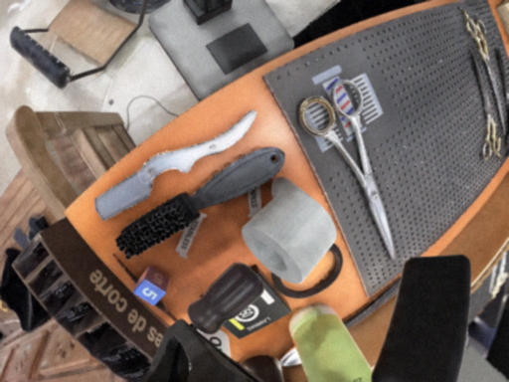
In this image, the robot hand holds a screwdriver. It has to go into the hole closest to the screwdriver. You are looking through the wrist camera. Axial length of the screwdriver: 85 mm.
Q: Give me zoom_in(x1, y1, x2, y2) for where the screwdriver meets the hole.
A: zoom_in(180, 220, 320, 360)
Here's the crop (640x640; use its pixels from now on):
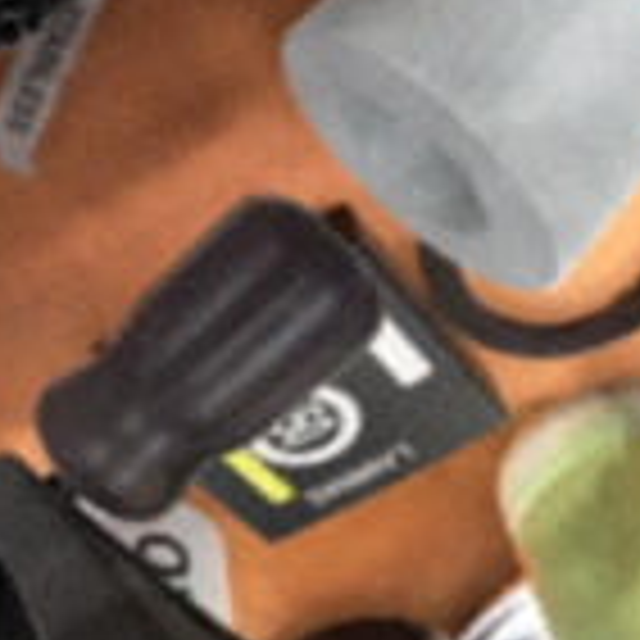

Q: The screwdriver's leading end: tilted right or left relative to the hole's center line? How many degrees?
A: Right, 2 deg

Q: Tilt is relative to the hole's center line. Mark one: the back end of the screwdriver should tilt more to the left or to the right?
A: right

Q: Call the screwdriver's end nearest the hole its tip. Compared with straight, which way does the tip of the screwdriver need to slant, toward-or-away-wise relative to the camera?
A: Away from the camera

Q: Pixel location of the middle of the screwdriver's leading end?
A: [338, 239]

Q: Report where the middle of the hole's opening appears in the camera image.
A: [413, 168]

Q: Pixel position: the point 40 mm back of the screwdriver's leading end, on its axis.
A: [115, 442]

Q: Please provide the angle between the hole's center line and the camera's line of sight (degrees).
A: 72 deg

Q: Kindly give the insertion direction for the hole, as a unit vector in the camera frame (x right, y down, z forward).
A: [0.68, -0.58, 0.44]

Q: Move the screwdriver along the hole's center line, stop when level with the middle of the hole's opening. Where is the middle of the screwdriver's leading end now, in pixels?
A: [410, 166]

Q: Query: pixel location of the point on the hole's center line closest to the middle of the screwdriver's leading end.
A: [341, 241]

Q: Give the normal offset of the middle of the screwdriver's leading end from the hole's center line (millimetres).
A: 1 mm
